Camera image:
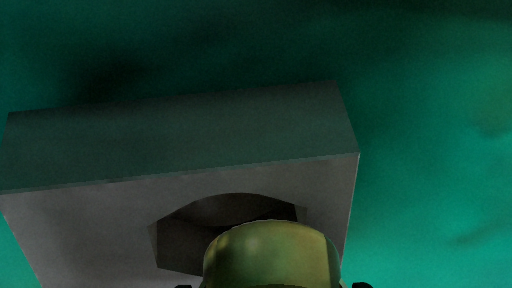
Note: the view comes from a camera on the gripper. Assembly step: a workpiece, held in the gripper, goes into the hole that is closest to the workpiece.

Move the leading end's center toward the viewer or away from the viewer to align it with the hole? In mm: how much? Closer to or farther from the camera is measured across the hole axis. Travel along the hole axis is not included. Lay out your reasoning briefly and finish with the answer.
Leading end at (270, 251), hole at (229, 238)
Gap along the axis ≈ 2.1 mm
Pushed straight in, it lands at (269, 242)
Its miss has a component of 9.4 px away from the viewer
Scale that way ≈ 2.86 px/mm
Offset = 9.4 / 2.86 = 3.3 mm
Answer: Toward, 3.3 mm

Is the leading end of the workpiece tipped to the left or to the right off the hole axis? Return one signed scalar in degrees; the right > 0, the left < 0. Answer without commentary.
7

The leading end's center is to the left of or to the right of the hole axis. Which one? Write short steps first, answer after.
Leading end at (270, 251), hole at (229, 238)
Gap along the axis ≈ 2.1 mm
Pushed straight in, it lands at (269, 242)
Its miss has a component of 38.5 px to the right
Scale that way ≈ 5.03 px/mm
Offset = 38.5 / 5.03 = 7.7 mm
Answer: Right

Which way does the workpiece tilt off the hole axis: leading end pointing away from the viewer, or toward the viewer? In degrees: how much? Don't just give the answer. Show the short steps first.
If it were straight, the workpiece would be seen about 57° from end-on
It's seen about 58° from end-on
Its rear end leans 58 - 57 = 1° away from the viewer, so its leading end points toward the viewer
Answer: Toward, 1 deg

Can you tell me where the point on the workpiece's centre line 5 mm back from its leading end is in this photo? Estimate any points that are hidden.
(271, 273)

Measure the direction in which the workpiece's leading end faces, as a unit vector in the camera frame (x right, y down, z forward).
[-0.01, -0.74, 0.67]

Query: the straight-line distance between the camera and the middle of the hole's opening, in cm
11.8 cm

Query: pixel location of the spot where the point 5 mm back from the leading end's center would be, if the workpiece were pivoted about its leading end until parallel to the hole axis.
(274, 273)
